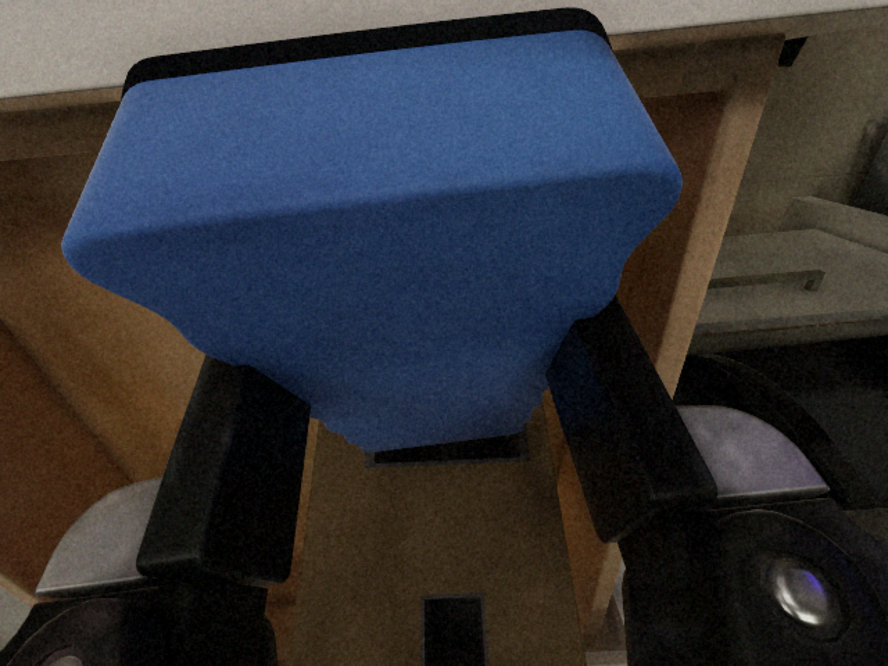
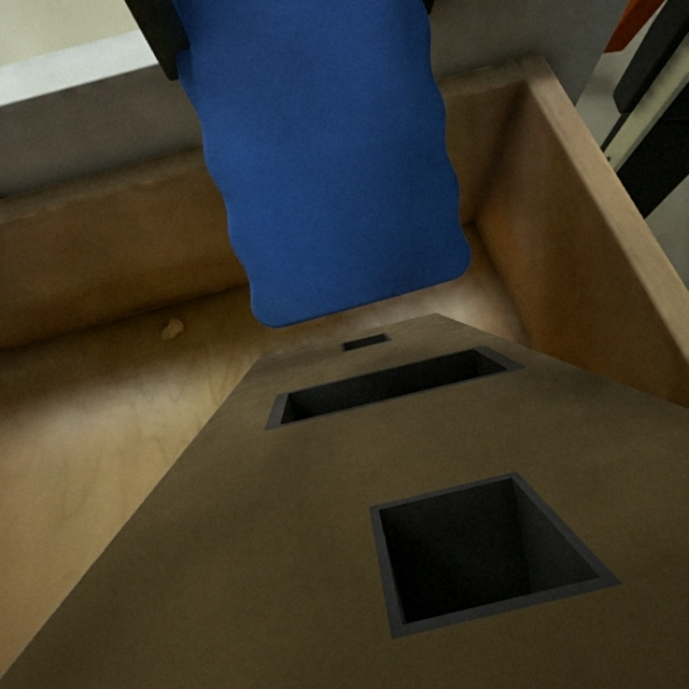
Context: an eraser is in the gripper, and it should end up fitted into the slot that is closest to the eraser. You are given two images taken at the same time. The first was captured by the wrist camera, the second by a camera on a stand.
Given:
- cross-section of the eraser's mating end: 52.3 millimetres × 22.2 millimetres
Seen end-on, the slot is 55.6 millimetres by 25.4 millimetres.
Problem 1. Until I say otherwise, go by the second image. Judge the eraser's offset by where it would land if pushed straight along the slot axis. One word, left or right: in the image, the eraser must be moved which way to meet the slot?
right
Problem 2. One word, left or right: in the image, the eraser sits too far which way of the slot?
left
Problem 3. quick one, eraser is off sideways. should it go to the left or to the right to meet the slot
to the right
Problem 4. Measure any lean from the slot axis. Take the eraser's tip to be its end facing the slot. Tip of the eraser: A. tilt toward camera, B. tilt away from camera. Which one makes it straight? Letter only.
A
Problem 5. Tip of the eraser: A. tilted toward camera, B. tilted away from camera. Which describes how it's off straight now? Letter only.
B
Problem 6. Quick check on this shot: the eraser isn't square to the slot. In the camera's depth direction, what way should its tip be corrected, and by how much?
Toward the camera, 3°
